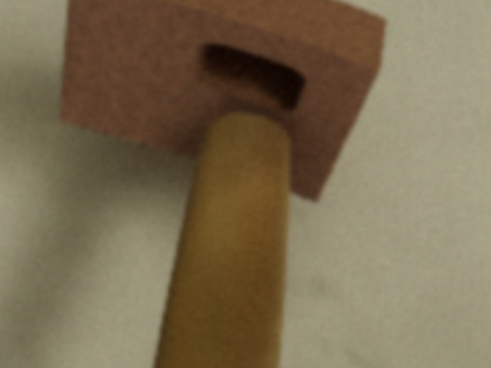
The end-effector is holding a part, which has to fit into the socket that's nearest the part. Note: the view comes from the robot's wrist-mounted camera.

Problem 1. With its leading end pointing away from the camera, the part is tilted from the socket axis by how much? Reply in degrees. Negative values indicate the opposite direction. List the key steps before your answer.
Leading end at (248, 126)
50 mm back along its center line: (228, 280)
If it were straight, that would be at (197, 257)
The difference has a component of 12.2 px away from the camera
At about 3.26 px/mm, that's 12.2 / 3.26 = 3.7 mm
Its rear end leans asin(3.7 / 50) = 4° that way, so its leading end points toward the camera
Answer: -4
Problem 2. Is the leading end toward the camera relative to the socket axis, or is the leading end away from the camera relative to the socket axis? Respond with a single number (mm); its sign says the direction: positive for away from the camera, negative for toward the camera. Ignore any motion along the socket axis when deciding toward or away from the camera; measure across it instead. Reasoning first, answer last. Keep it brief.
Leading end at (248, 126), socket at (248, 76)
Gap along the axis ≈ 3.6 mm
Pushed straight in, it lands at (251, 119)
Its miss has a component of 38.9 px away from the camera
Scale that way ≈ 3.23 px/mm
Offset = 38.9 / 3.23 = 12.0 mm
Answer: 12.0
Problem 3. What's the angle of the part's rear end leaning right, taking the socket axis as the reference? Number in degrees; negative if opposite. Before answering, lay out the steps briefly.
Leading end at (248, 126)
50 mm back along its center line: (228, 280)
If it were straight, that would be at (197, 257)
The difference has a component of 37.9 px right
At about 4.89 px/mm, that's 37.9 / 4.89 = 7.8 mm
Its rear end leans asin(7.8 / 50) = 9° that way, so its leading end points left
Answer: 9
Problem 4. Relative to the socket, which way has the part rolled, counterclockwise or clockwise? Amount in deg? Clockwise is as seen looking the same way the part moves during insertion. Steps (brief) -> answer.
Across its leading end, its midline runs from (218, 122) to (277, 131)
Matched to the socket, that would run from (219, 119) to (276, 133)
So it's rolled about 8° counterclockwise
Answer: Counterclockwise, 8°
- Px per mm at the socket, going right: 4.2
